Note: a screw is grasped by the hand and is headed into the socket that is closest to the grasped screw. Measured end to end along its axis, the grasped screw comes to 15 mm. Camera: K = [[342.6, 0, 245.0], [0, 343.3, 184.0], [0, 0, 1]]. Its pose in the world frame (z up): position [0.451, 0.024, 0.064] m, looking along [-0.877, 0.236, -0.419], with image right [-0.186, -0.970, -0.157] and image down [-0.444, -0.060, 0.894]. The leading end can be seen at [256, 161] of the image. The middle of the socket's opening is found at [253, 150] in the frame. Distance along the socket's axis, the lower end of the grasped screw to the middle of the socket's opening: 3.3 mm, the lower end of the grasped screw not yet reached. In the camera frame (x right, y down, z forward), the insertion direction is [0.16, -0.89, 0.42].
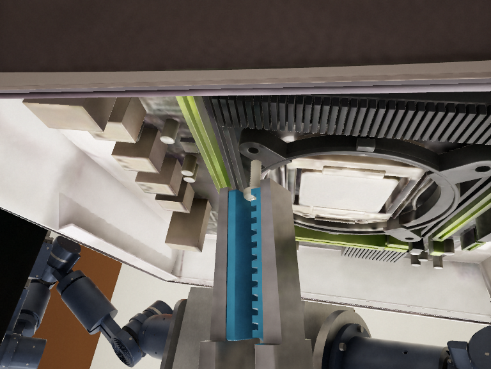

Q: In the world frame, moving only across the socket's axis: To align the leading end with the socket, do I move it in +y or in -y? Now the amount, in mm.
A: +y, 1.3 mm
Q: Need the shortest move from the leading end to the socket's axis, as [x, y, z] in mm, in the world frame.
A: [2.1, 1.3, 0.0]
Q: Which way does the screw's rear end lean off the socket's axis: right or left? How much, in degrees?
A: Right, 6 degrees
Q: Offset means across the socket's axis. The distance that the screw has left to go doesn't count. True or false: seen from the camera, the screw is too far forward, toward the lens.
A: False
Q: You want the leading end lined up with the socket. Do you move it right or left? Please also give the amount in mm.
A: Left, 1.8 mm
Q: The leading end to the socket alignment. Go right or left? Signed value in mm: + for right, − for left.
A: -1.8
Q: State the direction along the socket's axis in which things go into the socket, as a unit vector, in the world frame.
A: [0.00, 0.00, -1.00]
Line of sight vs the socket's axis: 59 degrees
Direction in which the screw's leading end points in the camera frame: [0.05, -0.91, 0.42]
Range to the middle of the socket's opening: 13.0 cm
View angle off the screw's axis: 62 degrees
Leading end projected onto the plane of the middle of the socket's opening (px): [257, 153]
